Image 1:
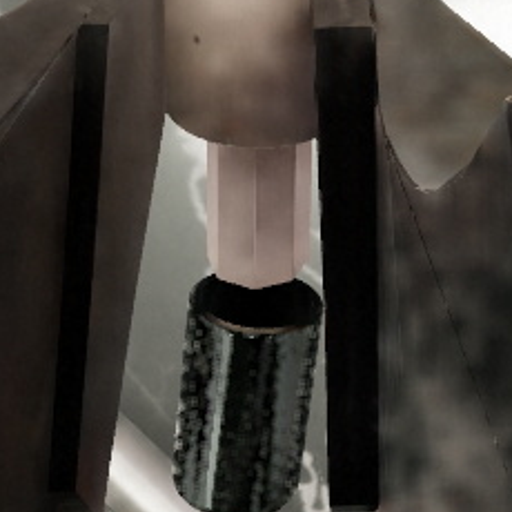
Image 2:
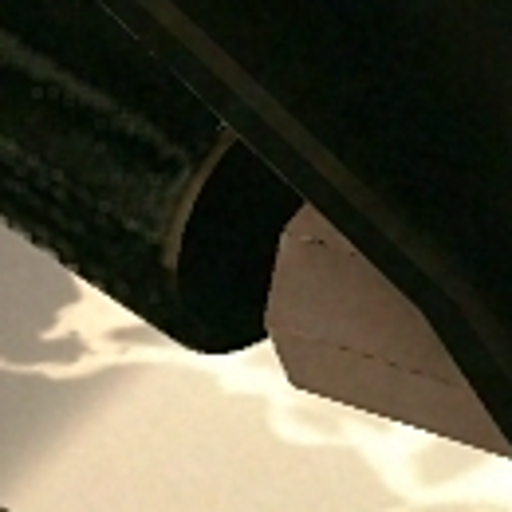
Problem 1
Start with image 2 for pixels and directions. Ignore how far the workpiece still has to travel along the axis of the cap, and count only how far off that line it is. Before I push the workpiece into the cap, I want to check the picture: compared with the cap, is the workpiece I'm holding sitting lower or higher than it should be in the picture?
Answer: lower
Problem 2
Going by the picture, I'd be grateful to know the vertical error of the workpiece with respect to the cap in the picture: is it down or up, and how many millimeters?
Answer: Down, 1 mm
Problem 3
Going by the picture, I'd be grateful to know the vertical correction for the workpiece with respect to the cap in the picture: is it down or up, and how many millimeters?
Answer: Up, 1 mm
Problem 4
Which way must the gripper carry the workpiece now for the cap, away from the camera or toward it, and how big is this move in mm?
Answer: Toward the camera, 1 mm.
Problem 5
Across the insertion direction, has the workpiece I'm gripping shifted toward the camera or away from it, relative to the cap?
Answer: It has shifted away from the camera.
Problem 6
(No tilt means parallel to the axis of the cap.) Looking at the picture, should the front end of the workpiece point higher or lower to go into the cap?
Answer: higher
